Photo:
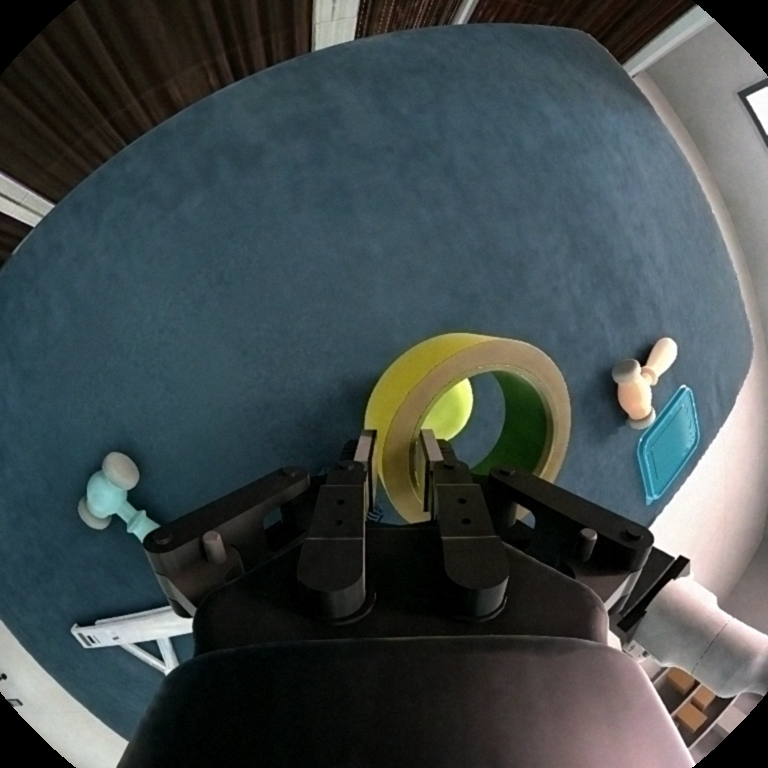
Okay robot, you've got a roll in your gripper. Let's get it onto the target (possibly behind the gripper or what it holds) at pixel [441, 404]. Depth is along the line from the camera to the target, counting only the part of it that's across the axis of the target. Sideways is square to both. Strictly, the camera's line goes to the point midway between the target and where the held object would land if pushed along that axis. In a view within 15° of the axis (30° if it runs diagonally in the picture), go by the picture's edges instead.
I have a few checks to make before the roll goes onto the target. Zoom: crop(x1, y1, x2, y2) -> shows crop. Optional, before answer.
crop(300, 310, 560, 570)
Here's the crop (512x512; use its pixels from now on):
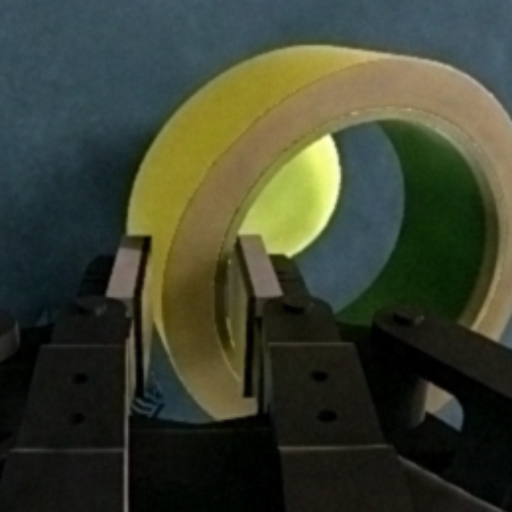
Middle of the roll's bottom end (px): x=298, y=215
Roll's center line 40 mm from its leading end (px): x=358, y=261
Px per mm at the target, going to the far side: 2.9
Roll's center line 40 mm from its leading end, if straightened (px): x=355, y=241
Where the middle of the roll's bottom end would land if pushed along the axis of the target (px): x=285, y=210

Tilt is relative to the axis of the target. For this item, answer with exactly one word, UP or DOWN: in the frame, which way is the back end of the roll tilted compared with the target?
DOWN

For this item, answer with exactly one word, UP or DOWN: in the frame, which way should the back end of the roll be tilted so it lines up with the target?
UP

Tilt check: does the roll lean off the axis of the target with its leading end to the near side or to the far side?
Near side

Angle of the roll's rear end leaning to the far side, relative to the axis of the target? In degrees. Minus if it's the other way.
5

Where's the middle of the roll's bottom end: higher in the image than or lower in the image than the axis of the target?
Lower

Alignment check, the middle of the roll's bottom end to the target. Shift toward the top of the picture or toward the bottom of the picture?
Up

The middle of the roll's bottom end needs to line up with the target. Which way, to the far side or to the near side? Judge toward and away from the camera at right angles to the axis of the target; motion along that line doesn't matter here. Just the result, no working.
Near side

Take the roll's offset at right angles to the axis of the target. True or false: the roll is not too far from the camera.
False
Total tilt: 8 deg
